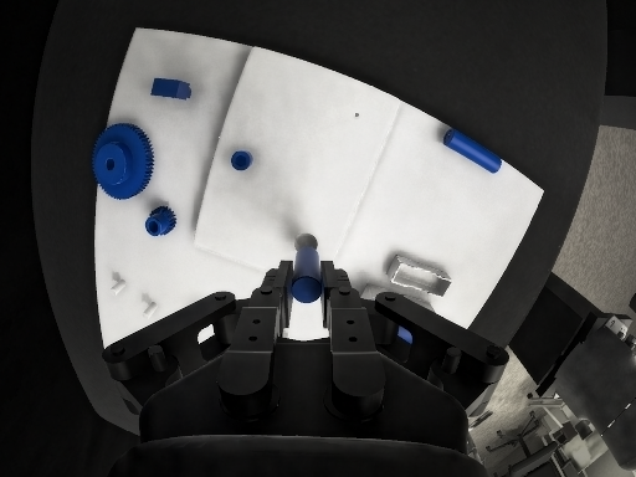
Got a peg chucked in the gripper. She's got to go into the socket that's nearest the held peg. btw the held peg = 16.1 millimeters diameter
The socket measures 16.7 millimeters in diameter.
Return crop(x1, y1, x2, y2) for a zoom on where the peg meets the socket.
crop(260, 190, 390, 320)
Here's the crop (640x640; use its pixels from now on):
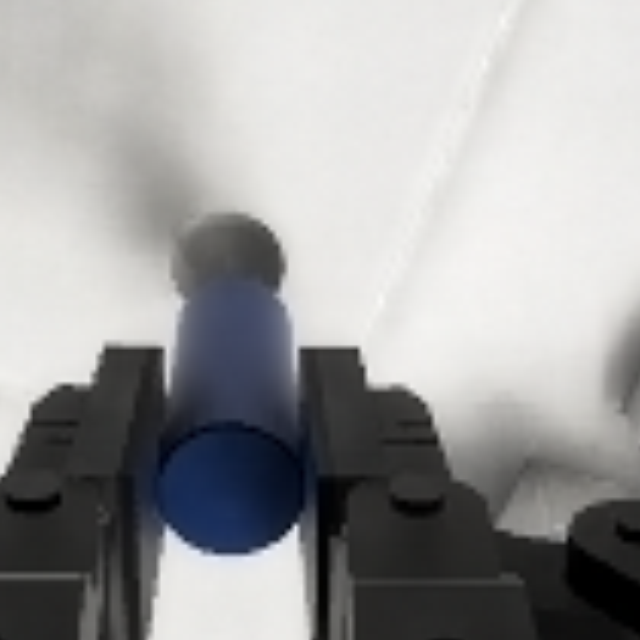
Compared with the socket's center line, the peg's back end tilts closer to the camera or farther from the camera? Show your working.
If it were straight, the peg would be seen about 25° from end-on
It's seen about 21° from end-on
Its back end leans 25 - 21 = 4° closer to the camera, so its leading end points farther from the camera
So: closer
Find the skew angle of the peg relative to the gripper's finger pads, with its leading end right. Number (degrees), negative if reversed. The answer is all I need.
0
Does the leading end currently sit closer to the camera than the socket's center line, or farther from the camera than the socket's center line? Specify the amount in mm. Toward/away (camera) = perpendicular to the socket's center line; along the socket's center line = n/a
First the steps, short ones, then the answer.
Leading end at (234, 330), socket at (226, 266)
Gap along the axis ≈ 12.6 mm
Pushed straight in, it lands at (236, 293)
Its miss has a component of 27.2 px farther from the camera
Scale that way ≈ 6.27 px/mm
Offset = 27.2 / 6.27 = 4.3 mm
So: farther, 4.3 mm
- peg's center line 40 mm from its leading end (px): (231, 456)
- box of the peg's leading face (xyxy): [176, 275, 292, 383]
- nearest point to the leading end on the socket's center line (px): (224, 301)
